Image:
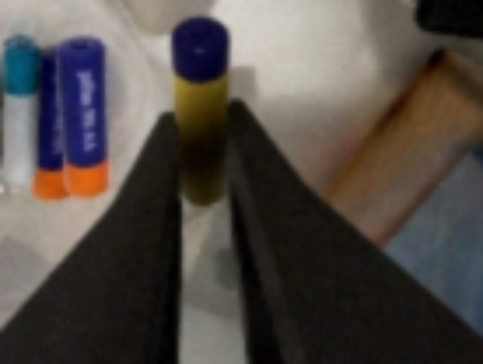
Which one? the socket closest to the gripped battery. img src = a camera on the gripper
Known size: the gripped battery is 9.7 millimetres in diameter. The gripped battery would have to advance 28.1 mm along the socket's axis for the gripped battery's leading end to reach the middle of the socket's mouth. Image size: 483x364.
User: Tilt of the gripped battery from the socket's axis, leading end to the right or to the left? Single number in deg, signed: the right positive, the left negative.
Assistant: 0
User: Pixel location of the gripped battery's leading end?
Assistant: (204, 187)
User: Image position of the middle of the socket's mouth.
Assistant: (232, 267)
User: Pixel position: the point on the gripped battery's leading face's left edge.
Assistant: (179, 187)
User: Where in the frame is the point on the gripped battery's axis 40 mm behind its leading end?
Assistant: (199, 35)
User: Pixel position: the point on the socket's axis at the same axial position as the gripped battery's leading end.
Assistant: (234, 186)
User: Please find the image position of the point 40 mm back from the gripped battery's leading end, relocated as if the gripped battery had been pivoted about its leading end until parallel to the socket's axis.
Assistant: (199, 27)
